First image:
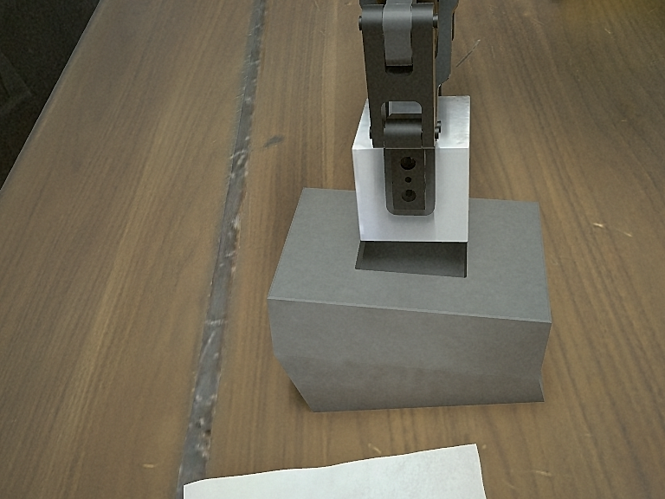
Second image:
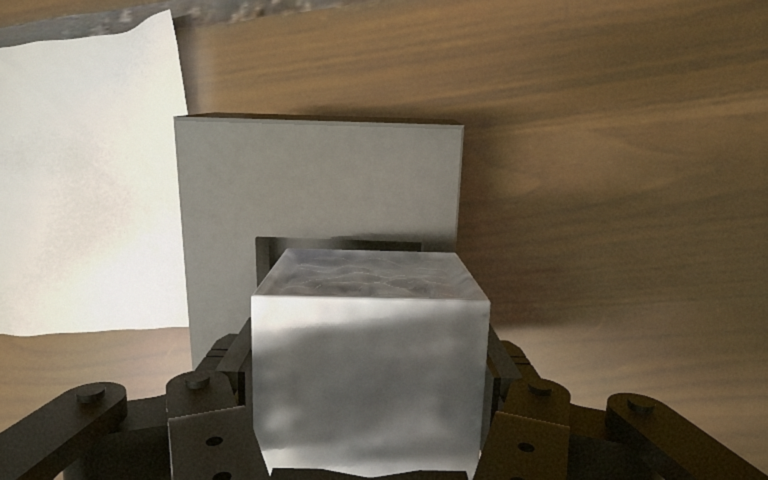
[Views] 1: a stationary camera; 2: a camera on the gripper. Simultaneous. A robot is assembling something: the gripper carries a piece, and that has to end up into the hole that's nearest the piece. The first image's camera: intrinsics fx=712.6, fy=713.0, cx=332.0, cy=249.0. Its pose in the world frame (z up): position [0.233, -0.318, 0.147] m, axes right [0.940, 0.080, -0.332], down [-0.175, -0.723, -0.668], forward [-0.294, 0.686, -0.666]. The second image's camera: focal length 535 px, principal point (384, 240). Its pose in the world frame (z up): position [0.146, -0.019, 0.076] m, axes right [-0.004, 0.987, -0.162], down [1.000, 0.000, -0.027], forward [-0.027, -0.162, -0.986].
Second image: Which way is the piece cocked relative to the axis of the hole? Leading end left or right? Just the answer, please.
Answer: Left
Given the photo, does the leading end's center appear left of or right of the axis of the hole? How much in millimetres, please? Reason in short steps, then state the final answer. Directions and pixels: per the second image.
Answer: Leading end at (369, 327), hole at (338, 314)
Gap along the axis ≈ 8.2 mm
Pushed straight in, it lands at (371, 317)
Its miss has a component of 32.1 px right
Scale that way ≈ 2.94 px/mm
Offset = 32.1 / 2.94 = 10.9 mm
So: Right, 10.9 mm
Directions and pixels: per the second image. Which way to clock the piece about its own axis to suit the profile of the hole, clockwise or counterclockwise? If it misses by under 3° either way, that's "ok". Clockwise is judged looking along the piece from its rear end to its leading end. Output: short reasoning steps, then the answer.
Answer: Across its leading end, its midline runs from (286, 325) to (451, 329)
Matched to the hole, that would run from (286, 325) to (451, 328)
So it's rolled about 0°
So: ok
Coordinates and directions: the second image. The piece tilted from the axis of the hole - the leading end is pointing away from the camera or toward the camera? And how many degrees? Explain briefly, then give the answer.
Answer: Leading end at (369, 327)
50 mm back along its center line: (368, 402)
If it were straight, that would be at (356, 417)
The difference has a component of 16.0 px toward the camera
At about 3.74 px/mm, that's 16.0 / 3.74 = 4.3 mm
Its rear end leans asin(4.3 / 50) = 5° that way, so its leading end points away from the camera
So: Away, 5°
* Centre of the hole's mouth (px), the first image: (413, 237)
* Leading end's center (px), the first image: (417, 211)
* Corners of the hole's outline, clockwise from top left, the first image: (368, 202), (467, 208), (466, 278), (354, 269)
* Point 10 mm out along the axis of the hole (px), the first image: (414, 221)
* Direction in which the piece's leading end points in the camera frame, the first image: [0.10, 0.81, 0.58]
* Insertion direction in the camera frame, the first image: [0.03, 0.77, 0.64]
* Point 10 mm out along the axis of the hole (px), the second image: (335, 326)
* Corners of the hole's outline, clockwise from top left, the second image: (255, 236), (424, 242), (416, 387), (260, 380)
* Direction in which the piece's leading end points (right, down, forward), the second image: [-0.02, -0.19, 0.98]
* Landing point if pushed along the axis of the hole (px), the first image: (416, 224)
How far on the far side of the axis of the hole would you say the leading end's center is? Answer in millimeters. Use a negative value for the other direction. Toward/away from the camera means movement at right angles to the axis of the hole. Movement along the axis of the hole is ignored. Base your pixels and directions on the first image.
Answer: 11.0
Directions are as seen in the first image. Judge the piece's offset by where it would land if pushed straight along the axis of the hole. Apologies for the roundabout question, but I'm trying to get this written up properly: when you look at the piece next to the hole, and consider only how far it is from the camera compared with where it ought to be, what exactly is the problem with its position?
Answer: It's too far from the camera
